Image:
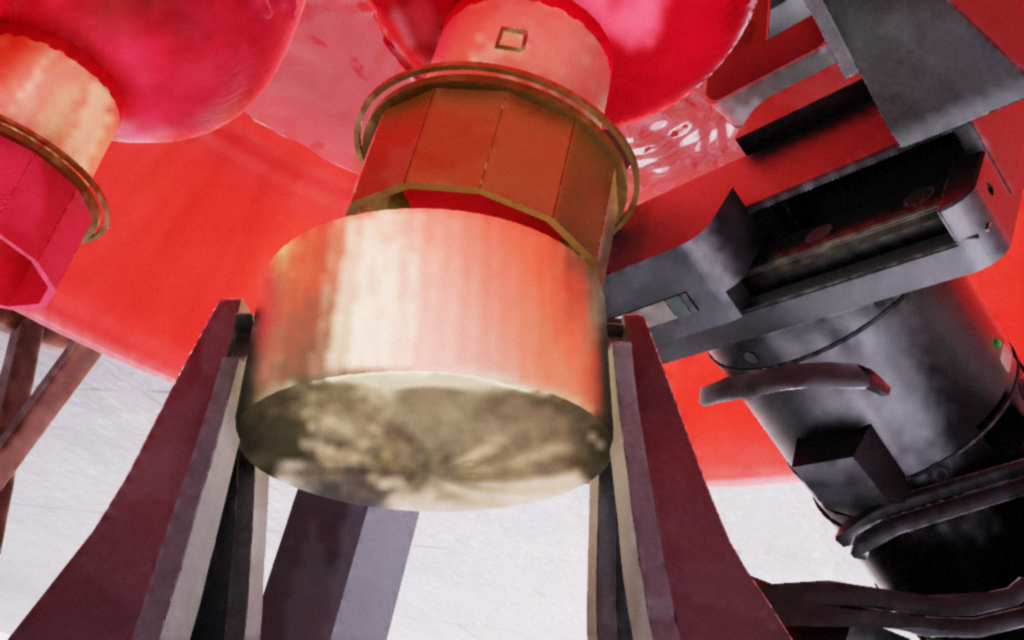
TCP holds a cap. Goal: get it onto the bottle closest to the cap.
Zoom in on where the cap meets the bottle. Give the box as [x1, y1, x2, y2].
[100, 40, 680, 620]
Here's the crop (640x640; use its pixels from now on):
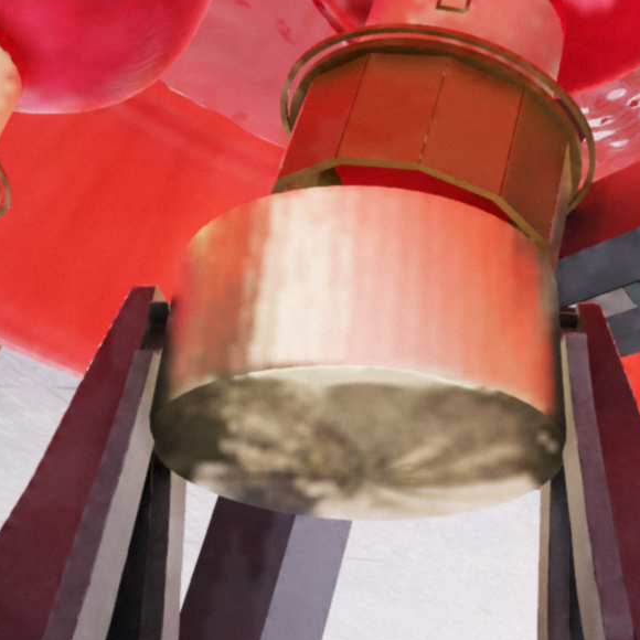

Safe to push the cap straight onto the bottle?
Not yet. Tilt the cap's back end 11 degrees to the left, pivoting on its leading end. Shift the cap 3 mm to the right and 9 mm further from the camera. Then slide it straight on.

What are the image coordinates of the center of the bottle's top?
x=406, y=253

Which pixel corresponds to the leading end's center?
x=369, y=293

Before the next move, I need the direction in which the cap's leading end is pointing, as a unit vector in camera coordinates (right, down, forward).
[0.01, -0.87, 0.49]

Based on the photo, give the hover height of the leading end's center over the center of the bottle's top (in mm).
13 mm

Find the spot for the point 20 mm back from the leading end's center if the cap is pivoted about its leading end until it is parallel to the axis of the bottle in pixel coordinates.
x=329, y=437
